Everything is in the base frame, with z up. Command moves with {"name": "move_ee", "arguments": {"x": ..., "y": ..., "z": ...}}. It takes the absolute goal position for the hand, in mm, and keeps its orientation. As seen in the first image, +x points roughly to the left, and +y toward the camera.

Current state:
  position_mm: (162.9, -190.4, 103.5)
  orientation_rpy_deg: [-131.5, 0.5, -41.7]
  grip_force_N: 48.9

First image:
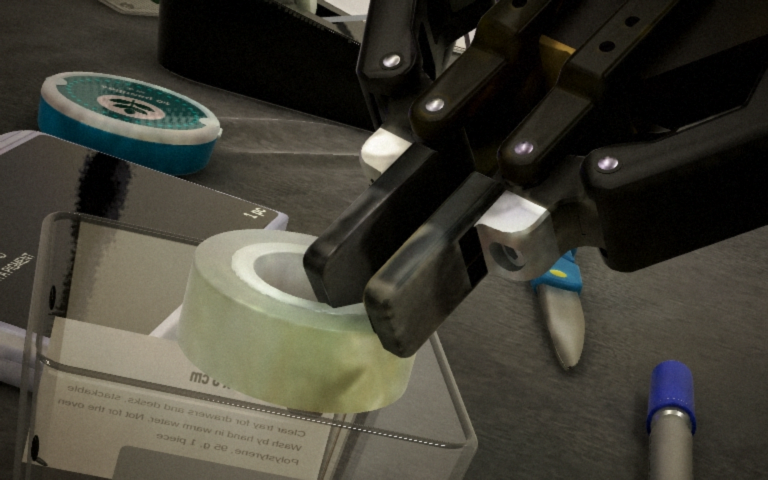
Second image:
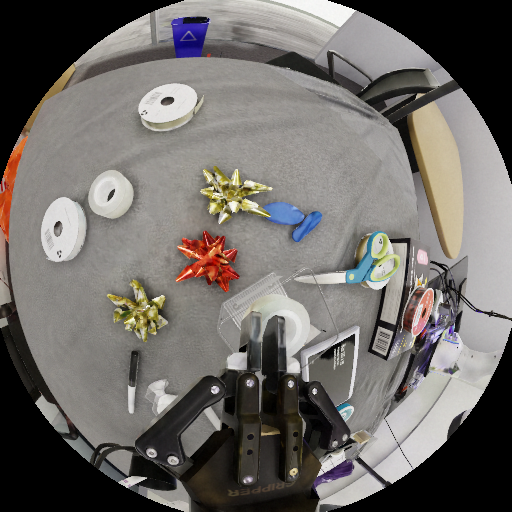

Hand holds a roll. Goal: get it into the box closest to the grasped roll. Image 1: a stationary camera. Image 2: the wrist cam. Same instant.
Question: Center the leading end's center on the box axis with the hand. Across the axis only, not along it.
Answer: {"name": "move_ee", "arguments": {"x": 174.0, "y": -213.3, "z": 103.5}}
